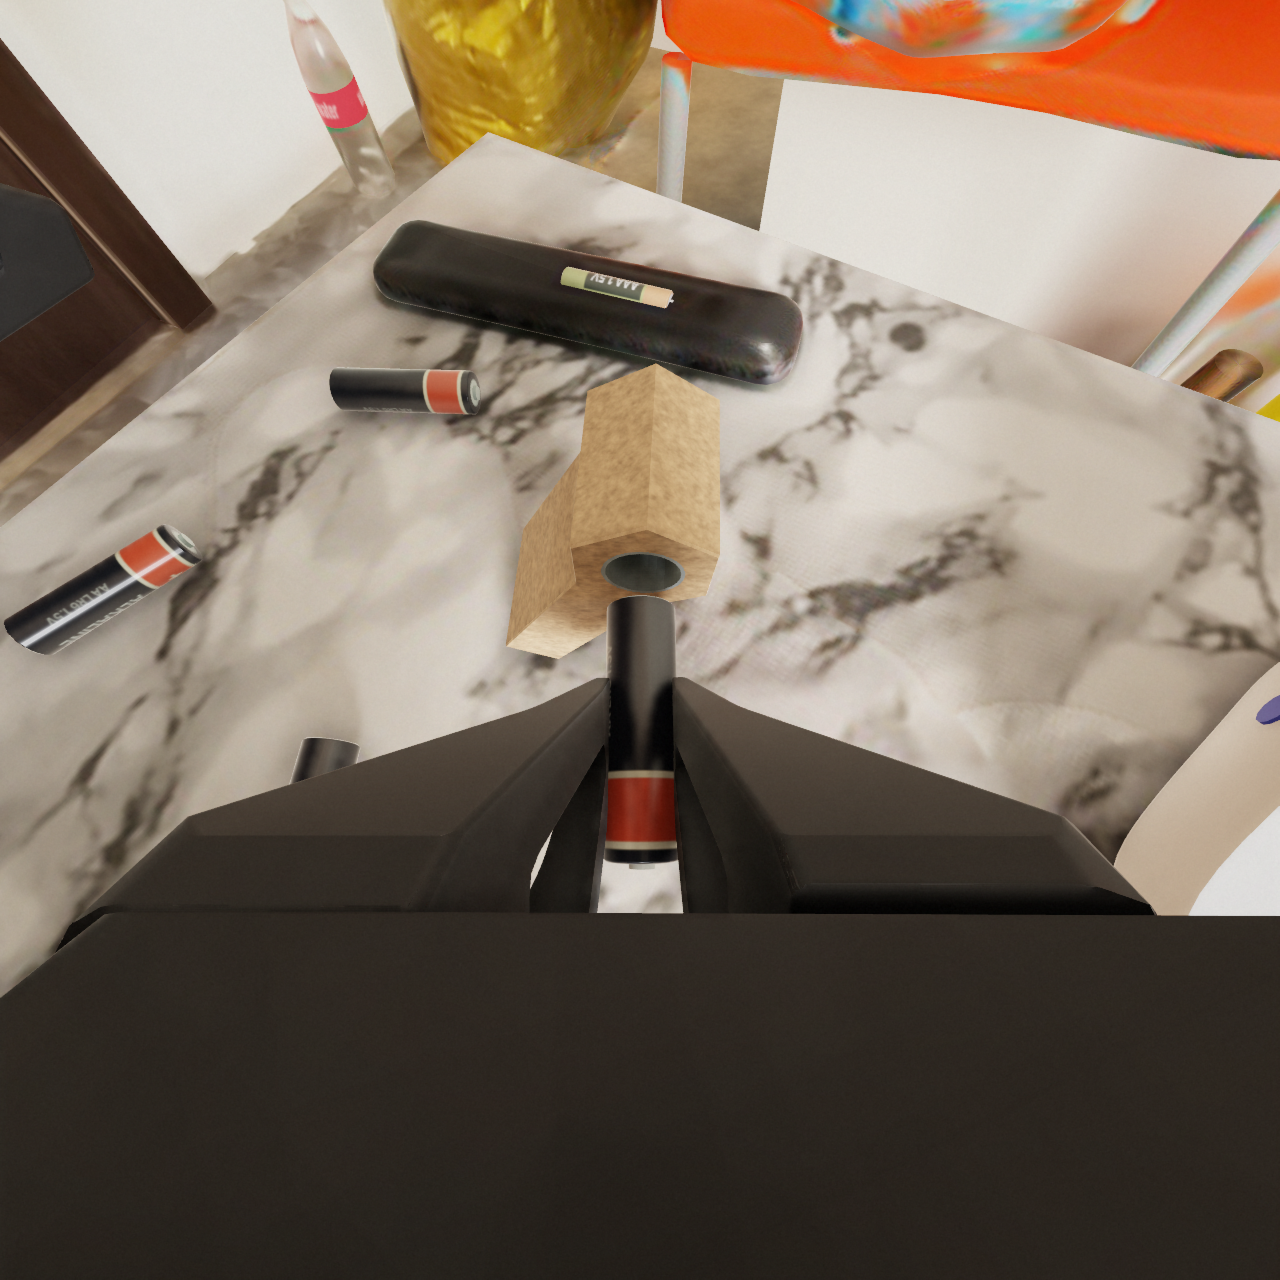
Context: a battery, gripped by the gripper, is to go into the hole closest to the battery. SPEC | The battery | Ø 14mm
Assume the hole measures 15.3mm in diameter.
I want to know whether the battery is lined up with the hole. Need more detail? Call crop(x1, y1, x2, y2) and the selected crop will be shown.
crop(450, 500, 900, 950)
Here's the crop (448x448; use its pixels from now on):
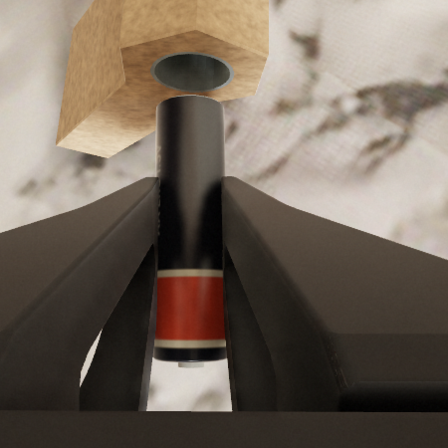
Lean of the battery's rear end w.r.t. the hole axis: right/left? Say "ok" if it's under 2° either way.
right
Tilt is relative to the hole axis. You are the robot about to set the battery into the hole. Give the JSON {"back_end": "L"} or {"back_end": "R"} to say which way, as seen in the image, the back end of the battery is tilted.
{"back_end": "R"}
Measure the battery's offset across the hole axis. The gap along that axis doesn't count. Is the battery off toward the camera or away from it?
away
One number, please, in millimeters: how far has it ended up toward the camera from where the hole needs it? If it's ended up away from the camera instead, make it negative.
-4.9 mm
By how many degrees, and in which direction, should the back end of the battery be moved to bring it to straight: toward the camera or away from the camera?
4°, toward the camera
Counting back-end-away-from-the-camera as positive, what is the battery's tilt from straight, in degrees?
4 degrees
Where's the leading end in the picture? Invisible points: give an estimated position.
(190, 106)
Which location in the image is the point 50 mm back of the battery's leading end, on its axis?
(191, 366)
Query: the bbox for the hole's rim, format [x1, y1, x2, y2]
[154, 53, 230, 90]
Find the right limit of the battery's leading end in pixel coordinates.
(224, 106)
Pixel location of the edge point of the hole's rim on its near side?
(193, 53)
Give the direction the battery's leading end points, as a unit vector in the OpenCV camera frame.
[0.00, -0.95, 0.30]
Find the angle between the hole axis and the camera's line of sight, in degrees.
61°
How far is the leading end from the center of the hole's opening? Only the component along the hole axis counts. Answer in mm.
5.1 mm
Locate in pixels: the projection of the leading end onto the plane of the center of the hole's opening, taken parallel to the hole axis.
(191, 84)
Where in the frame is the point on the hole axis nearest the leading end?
(190, 96)
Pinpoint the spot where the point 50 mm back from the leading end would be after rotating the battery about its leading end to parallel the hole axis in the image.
(175, 367)
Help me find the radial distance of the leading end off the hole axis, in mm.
4.9 mm
